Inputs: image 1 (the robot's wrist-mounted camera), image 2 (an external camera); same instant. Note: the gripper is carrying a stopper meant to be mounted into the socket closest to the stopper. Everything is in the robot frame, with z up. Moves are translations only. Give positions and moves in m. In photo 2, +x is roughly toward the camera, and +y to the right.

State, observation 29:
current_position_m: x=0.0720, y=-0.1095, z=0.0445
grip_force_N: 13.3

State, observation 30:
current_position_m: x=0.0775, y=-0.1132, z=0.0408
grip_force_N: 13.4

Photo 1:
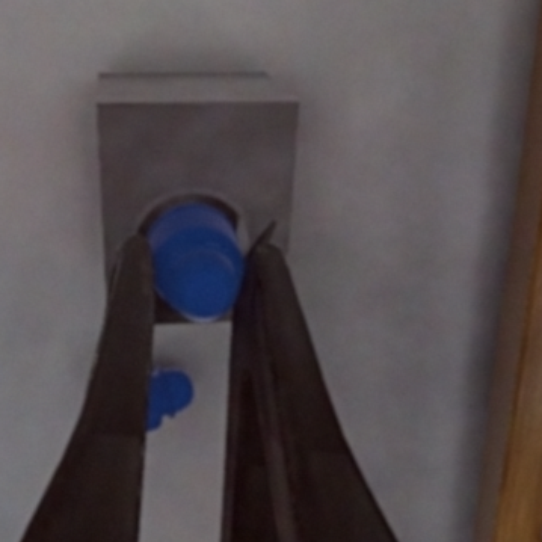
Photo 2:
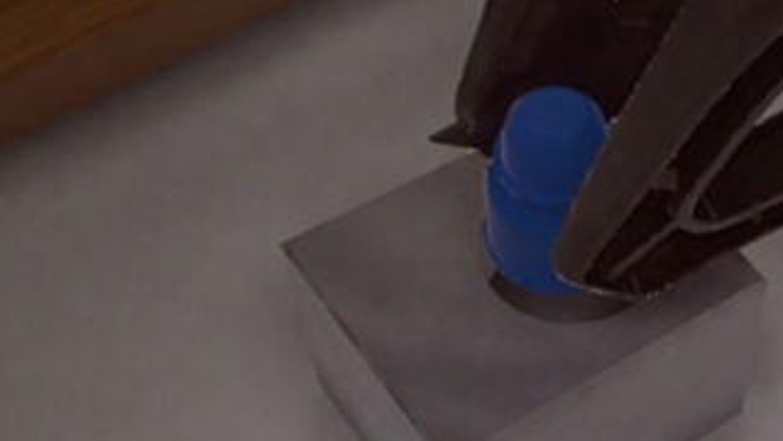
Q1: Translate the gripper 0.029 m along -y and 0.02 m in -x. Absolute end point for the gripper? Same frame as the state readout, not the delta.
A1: x=0.0575, y=-0.1422, z=0.0408

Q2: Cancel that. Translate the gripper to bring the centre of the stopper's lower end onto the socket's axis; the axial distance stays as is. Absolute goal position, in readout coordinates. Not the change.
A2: x=0.0761, y=-0.1120, z=0.0408
